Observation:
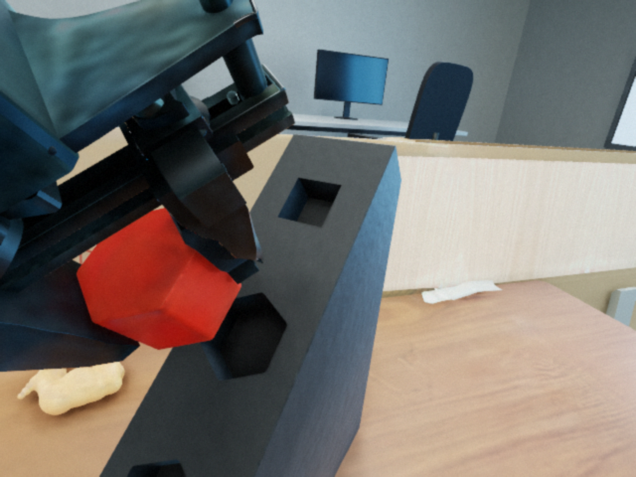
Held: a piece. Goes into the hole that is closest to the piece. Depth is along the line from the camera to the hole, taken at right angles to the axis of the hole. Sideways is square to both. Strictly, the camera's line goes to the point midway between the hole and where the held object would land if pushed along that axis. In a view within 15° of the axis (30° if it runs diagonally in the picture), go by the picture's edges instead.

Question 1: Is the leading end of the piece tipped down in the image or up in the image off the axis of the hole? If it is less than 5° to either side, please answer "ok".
ok
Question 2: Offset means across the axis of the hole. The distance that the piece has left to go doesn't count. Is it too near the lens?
No
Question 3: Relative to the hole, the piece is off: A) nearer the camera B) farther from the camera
B
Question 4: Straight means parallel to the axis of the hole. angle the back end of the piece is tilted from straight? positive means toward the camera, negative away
+3°
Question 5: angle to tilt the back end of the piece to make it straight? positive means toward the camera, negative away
-3°
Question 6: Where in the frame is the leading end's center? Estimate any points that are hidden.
[189, 297]
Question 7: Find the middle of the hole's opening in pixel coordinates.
[242, 334]
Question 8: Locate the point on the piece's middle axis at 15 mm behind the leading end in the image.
[161, 277]
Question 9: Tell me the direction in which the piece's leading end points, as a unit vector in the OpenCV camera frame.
[0.22, 0.50, 0.84]
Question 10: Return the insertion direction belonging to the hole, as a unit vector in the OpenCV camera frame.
[0.29, 0.49, 0.82]
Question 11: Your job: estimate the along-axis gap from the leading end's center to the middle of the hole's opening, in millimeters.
32
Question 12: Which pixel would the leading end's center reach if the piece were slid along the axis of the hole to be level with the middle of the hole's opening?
[236, 327]
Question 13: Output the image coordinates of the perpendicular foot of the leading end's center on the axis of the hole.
[195, 304]
